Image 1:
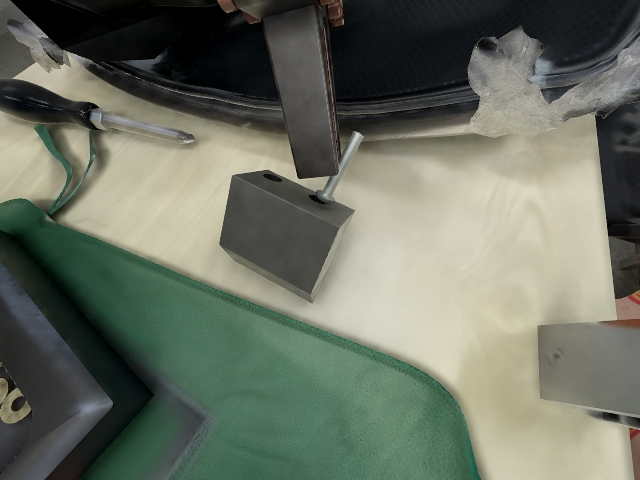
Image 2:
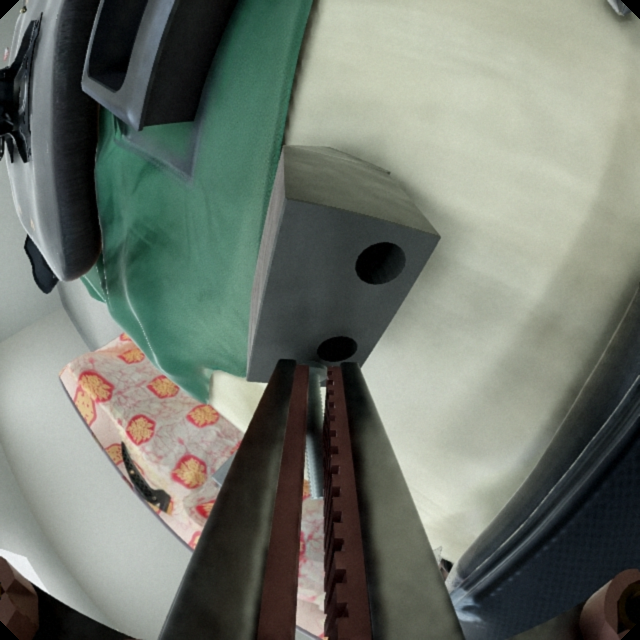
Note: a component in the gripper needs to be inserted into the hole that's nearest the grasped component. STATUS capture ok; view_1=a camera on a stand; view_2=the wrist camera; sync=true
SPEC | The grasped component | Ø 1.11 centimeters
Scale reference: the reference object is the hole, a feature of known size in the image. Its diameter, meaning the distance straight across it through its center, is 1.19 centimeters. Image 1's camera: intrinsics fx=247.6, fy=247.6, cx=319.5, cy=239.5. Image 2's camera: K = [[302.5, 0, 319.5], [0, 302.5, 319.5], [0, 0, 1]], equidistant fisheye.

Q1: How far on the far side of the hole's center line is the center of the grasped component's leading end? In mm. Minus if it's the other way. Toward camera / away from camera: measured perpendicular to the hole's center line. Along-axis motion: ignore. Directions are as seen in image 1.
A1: -8.9
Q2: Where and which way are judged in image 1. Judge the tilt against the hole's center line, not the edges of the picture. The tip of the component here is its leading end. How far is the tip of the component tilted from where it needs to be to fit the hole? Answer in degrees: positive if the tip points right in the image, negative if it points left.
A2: -7°
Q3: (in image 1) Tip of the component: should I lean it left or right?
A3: Right.
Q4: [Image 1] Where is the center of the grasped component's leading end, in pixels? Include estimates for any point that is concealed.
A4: [323, 200]
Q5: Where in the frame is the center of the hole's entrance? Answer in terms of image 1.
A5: [318, 199]
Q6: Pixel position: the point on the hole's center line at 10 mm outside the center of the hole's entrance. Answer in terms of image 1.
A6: [324, 183]
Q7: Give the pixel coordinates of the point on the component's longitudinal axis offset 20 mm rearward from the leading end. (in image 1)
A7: [341, 167]
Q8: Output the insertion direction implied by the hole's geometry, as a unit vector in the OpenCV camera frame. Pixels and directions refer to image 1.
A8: [-0.33, 0.83, 0.44]
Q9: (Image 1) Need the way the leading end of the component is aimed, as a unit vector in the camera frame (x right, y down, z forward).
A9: [-0.45, 0.78, 0.43]
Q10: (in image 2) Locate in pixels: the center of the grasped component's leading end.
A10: [307, 365]
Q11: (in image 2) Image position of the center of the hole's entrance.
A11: [337, 349]
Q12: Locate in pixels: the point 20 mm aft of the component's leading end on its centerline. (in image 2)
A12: [314, 432]
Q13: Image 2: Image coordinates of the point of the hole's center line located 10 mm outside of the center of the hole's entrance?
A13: [342, 378]
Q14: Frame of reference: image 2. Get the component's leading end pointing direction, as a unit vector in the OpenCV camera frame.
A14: [-0.11, -0.80, 0.59]
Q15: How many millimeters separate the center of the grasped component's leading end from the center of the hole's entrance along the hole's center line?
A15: 3.0 mm
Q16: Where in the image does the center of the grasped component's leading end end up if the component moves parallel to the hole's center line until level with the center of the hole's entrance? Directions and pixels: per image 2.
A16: [307, 357]
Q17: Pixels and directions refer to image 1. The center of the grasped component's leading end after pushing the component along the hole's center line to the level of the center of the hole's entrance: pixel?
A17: [321, 205]
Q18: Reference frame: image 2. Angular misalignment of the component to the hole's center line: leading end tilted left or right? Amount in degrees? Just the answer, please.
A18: 1° right
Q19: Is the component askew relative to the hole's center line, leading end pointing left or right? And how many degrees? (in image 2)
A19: 1° right
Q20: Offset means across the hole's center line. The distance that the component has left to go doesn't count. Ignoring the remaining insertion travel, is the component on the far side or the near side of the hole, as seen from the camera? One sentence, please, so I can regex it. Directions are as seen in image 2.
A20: It is on the far side.
